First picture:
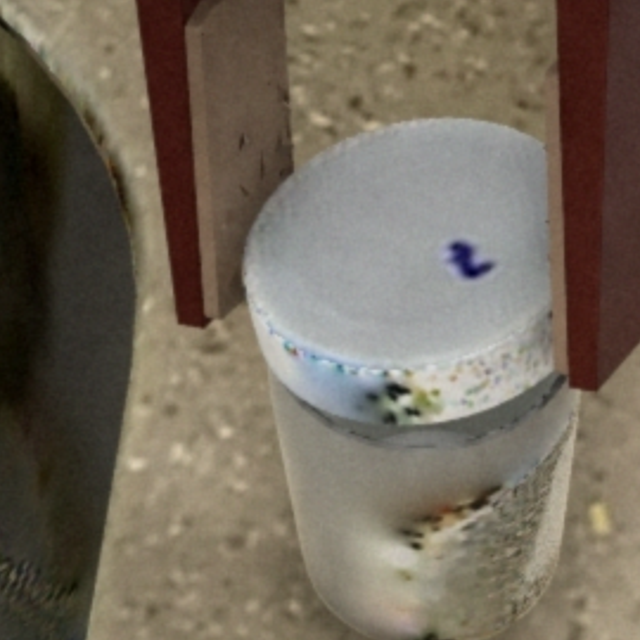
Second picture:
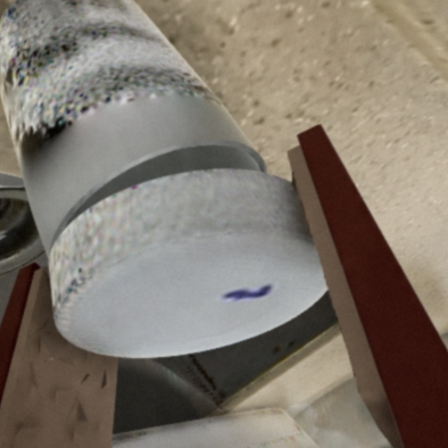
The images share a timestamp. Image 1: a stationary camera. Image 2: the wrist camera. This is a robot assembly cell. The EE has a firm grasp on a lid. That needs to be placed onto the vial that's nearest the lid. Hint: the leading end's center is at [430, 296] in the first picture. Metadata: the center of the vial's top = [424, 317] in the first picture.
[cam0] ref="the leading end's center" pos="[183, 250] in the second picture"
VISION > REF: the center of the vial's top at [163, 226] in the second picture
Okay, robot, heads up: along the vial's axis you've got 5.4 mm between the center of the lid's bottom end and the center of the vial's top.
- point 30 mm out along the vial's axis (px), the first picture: [418, 172]
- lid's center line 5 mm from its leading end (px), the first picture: [422, 267]
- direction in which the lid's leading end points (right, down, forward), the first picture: [0.14, 0.68, 0.72]
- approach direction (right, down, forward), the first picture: [-0.03, 0.56, 0.83]
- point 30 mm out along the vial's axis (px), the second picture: [253, 399]
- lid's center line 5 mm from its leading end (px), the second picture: [190, 278]
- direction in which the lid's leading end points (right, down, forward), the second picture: [-0.15, -0.80, 0.58]
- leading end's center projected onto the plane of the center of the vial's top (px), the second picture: [169, 223]
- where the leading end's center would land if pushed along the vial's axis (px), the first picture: [431, 321]
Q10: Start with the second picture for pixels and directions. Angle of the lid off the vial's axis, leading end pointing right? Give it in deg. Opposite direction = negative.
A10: 13.1
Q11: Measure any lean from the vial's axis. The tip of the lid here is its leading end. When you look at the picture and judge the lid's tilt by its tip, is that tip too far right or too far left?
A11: The tip is too far right.
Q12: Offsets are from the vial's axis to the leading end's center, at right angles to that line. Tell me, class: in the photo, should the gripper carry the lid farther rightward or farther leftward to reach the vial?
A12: It should carry it farther leftward.
